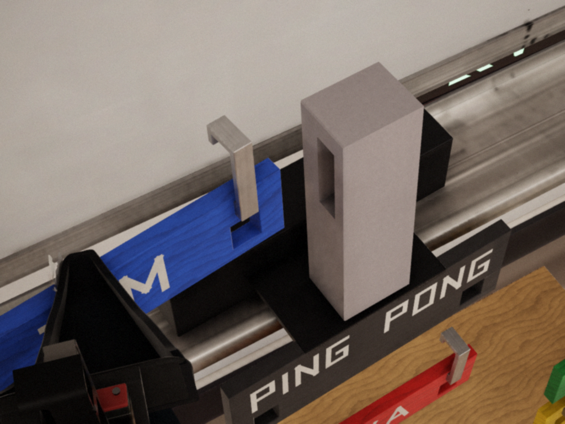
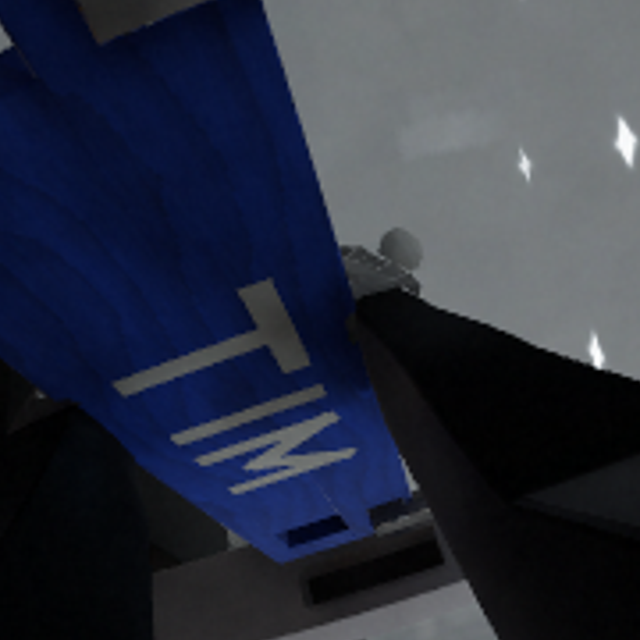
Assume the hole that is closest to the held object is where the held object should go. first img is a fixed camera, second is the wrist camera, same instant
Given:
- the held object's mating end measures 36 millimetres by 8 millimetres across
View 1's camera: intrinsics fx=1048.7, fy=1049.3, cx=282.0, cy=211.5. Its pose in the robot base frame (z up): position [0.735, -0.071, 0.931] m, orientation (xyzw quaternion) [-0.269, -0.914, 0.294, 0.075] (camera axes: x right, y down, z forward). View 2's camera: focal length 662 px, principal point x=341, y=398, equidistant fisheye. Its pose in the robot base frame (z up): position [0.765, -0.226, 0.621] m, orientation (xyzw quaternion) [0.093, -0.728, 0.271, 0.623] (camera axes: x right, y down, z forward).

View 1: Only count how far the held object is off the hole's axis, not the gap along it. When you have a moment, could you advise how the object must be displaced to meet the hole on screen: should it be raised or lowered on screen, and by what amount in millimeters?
Lowered, 4.1 mm
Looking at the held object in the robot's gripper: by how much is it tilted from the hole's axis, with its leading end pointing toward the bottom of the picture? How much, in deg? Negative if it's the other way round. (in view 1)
-3
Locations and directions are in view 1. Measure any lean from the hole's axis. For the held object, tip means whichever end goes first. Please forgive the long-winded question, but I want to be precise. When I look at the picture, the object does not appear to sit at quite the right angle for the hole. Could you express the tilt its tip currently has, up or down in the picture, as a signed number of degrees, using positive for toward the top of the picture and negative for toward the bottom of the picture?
+3°
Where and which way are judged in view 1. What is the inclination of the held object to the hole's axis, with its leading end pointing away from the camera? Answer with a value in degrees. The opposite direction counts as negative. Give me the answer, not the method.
3
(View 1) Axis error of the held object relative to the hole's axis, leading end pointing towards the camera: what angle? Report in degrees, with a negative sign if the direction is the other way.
-3
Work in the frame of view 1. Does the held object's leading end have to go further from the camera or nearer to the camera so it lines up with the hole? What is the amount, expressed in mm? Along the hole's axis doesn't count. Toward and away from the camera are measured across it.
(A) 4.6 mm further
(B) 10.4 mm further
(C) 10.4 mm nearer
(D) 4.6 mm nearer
D
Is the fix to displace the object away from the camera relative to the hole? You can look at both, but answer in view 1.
No
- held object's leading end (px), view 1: x=276, y=193
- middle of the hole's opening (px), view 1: x=326, y=179
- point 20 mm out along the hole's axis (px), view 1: x=283, y=202
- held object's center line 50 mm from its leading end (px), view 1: x=169, y=258
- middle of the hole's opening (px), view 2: x=369, y=566
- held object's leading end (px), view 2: x=343, y=527
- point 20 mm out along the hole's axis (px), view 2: x=355, y=547
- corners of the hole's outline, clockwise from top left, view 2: x=295, y=568, x=432, y=524, x=445, y=563, x=304, y=608
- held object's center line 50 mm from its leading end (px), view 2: x=294, y=462
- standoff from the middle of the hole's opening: 19.3 mm
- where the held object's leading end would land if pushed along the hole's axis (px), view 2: x=358, y=548
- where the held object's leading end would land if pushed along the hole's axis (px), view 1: x=317, y=171
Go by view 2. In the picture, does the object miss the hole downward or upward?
It misses upward in the picture.
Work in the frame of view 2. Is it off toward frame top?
Yes
